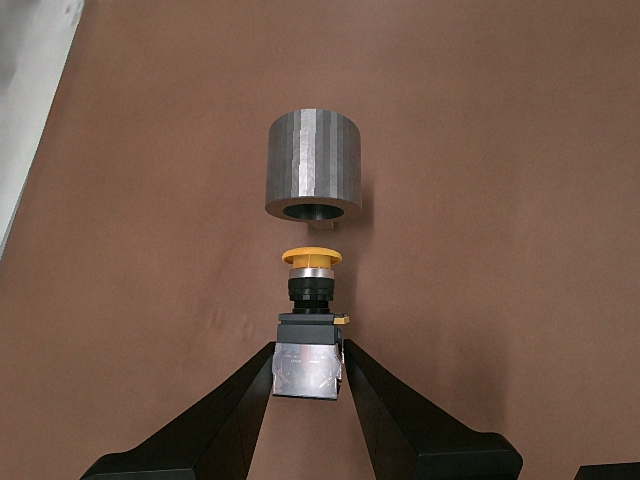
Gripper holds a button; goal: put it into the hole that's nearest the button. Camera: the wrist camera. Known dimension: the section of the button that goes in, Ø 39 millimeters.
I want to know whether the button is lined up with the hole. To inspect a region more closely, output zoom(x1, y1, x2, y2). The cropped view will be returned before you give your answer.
zoom(200, 160, 500, 460)
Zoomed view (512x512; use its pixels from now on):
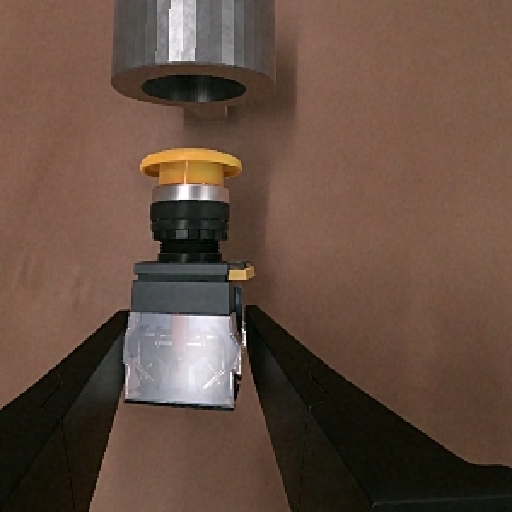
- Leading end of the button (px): (191, 156)
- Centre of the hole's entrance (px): (193, 90)
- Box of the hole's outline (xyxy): [140, 74, 246, 102]
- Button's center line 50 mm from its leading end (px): (189, 295)
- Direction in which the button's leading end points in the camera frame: [0.00, -0.95, 0.31]
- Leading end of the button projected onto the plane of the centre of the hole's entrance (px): (192, 90)
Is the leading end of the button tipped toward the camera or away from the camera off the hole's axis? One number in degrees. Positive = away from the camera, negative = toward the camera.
+10
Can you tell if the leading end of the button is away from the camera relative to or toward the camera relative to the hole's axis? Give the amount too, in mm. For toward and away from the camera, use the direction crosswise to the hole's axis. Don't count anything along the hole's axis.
Can't tell exactly from this view: probably between 8 mm toward and 4 mm away. I'd look again from closer, or from another side.
